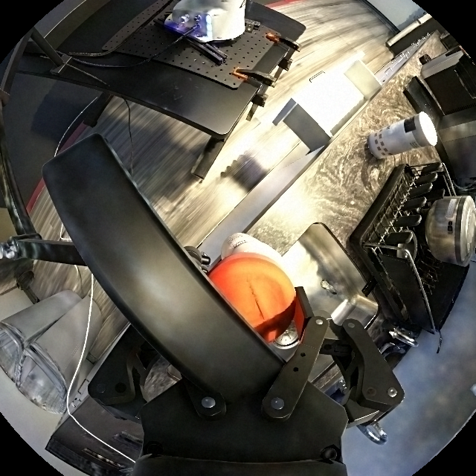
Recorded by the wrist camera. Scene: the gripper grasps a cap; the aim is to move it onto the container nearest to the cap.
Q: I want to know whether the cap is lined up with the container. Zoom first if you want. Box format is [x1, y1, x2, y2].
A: [170, 200, 360, 390]
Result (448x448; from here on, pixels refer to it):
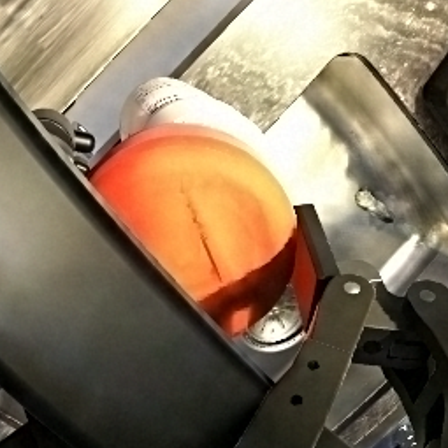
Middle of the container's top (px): [210, 176]
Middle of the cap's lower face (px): [183, 219]
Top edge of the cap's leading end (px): [185, 120]
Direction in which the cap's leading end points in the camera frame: [0.07, -0.10, 0.99]
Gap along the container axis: 56.3 mm
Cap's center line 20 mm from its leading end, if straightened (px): [196, 241]
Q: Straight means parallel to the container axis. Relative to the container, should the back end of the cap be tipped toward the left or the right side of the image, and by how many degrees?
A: Toward the right side, 12 degrees
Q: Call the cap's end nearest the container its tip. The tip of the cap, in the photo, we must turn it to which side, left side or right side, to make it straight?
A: left
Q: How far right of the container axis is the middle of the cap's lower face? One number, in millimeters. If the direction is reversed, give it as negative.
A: -24.6
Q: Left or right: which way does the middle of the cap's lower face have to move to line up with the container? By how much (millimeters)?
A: 24.6 mm right
